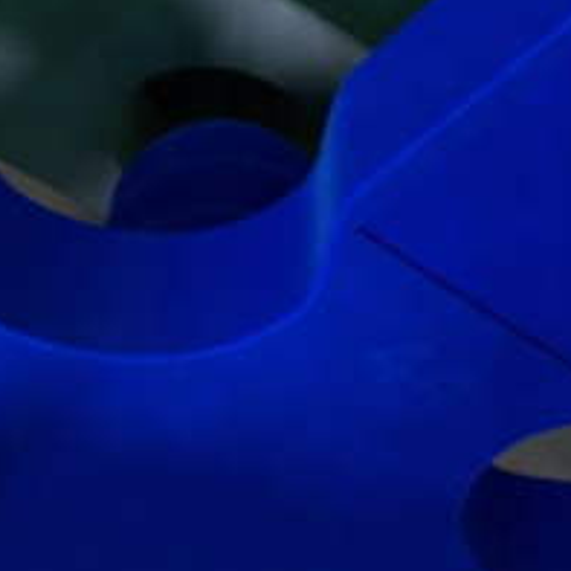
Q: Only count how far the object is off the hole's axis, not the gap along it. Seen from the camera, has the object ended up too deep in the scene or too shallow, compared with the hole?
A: Too shallow
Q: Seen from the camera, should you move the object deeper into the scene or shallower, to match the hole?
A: Deeper
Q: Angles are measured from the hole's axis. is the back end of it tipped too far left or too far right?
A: right
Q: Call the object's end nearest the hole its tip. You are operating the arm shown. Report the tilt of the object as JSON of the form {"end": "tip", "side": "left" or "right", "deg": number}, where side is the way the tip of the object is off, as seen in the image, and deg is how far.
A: {"end": "tip", "side": "left", "deg": 7}
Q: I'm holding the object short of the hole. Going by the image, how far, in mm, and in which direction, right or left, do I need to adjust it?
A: 1 mm, left
